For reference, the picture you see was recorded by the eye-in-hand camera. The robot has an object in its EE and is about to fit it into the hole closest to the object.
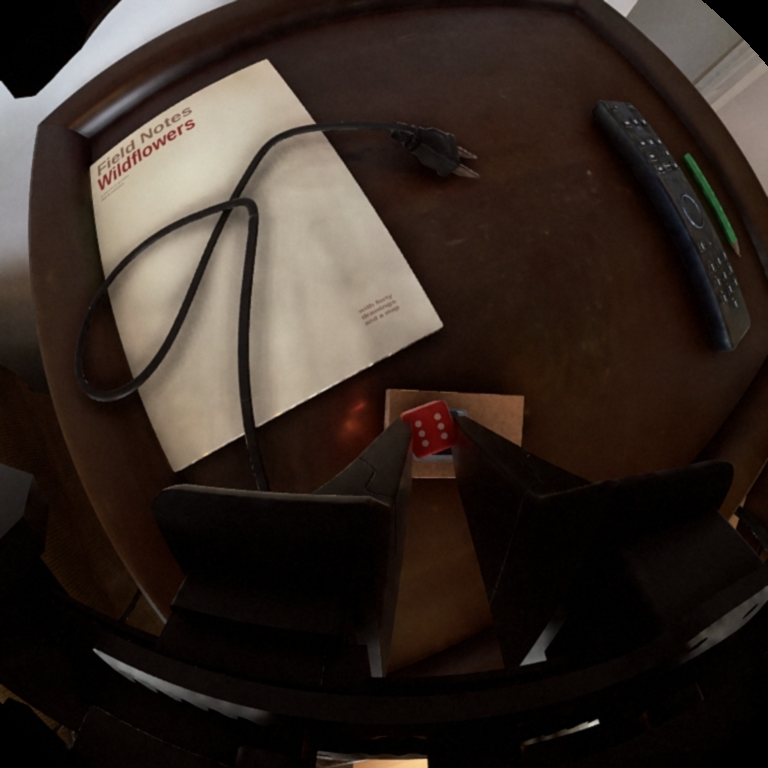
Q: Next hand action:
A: Tilt the object's rear end 3° right, pivoting on its leading end. Turn it 23° clockwise, as seen from its rear end. Shift the object 5.6 mm right and 3.1 mm down in the image. Then push it straight in.
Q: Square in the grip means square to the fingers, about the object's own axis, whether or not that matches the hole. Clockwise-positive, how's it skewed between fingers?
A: -20°
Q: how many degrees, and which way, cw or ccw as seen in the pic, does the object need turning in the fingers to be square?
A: 20° cw
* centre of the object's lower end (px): (425, 426)
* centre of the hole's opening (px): (440, 435)
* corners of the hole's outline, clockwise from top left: (417, 409), (465, 411), (462, 459), (415, 458)
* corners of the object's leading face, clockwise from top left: (398, 414), (437, 399), (451, 438), (412, 453)
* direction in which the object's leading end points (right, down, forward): [-0.01, 0.05, 1.00]
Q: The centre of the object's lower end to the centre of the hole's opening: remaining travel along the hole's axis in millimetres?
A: Unclear from nearly end-on: roughly 0 to 7 mm. A side view would help.
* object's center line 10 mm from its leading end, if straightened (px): (431, 429)
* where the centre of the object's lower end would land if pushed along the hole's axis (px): (424, 426)
